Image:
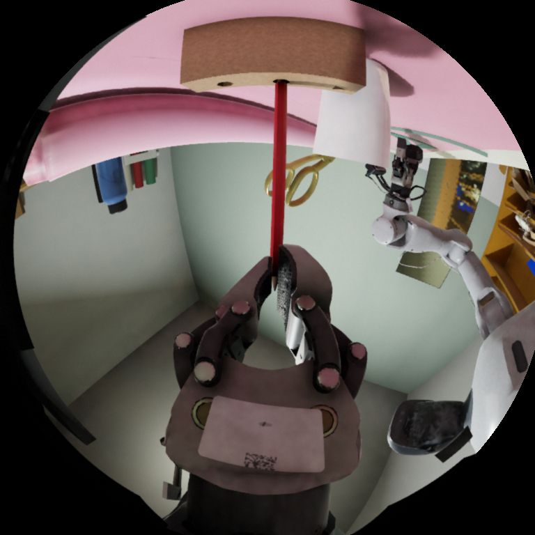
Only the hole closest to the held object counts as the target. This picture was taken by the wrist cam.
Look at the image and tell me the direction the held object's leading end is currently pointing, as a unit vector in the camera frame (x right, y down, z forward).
[0.03, -0.95, -0.31]
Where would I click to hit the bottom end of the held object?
(281, 84)
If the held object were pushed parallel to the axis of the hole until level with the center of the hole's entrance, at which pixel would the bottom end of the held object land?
(281, 82)
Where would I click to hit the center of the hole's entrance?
(281, 81)
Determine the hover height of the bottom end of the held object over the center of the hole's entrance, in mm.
1.8
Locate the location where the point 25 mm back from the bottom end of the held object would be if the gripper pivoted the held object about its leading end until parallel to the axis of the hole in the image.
(280, 113)
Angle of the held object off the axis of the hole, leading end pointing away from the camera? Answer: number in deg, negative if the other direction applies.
18
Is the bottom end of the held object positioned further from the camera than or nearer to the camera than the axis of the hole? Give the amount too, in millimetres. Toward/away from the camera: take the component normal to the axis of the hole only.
Unclear from this view: probably between 1.0 mm nearer and 10.0 mm further. A closer look or another angle would help.
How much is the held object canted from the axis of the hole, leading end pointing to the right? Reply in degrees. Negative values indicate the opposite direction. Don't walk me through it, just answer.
0
